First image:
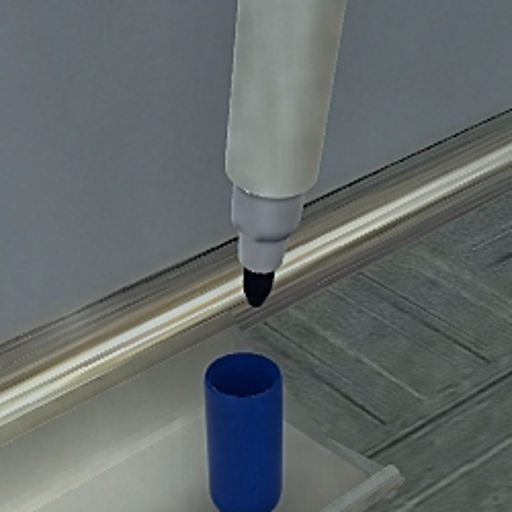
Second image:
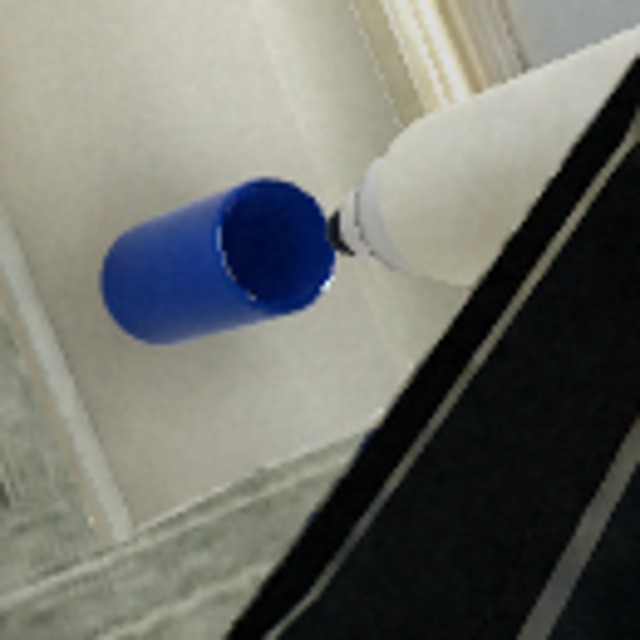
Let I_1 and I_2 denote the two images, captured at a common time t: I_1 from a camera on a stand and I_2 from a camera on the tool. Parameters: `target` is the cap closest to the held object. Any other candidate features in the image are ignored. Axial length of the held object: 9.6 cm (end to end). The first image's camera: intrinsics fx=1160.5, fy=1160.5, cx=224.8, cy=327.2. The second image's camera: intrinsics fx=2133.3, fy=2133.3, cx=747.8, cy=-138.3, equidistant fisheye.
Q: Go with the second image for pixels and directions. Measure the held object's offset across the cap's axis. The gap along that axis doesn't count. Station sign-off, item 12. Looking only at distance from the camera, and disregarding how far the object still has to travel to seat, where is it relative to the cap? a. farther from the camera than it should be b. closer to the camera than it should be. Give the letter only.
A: b
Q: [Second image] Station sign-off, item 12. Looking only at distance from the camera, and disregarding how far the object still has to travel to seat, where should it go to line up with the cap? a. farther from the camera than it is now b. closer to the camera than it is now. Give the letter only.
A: a
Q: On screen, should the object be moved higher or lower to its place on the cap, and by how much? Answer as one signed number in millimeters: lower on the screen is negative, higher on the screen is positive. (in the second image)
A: +0.7 mm
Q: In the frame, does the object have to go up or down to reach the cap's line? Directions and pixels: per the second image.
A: It has to go up in the frame.
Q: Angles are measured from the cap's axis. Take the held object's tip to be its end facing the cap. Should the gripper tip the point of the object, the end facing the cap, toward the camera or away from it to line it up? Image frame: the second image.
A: Toward the camera
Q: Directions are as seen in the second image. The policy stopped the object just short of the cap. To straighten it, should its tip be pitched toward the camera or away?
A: Its tip should be pitched toward the camera.
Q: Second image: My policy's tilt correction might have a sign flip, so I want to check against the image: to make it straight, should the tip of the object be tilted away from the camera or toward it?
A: The tip should be tilted toward the camera.
